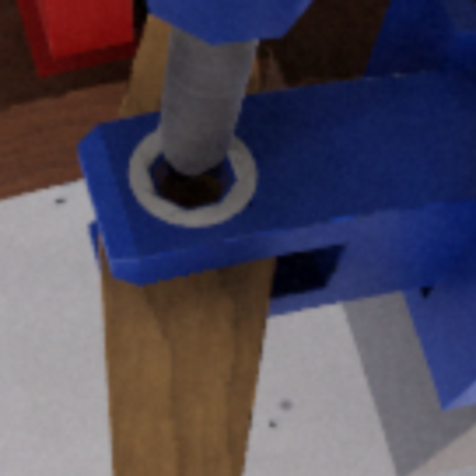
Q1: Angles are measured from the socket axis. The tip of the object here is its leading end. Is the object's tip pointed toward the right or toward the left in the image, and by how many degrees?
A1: Toward the left, 2°

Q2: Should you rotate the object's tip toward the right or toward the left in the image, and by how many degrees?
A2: Toward the right, 2°

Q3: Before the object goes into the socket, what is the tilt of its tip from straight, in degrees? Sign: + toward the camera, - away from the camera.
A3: -3°

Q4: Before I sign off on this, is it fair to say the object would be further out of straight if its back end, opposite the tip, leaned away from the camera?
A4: No

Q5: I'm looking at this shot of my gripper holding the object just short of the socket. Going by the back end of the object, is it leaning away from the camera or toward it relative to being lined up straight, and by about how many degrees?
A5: Toward the camera, 3°
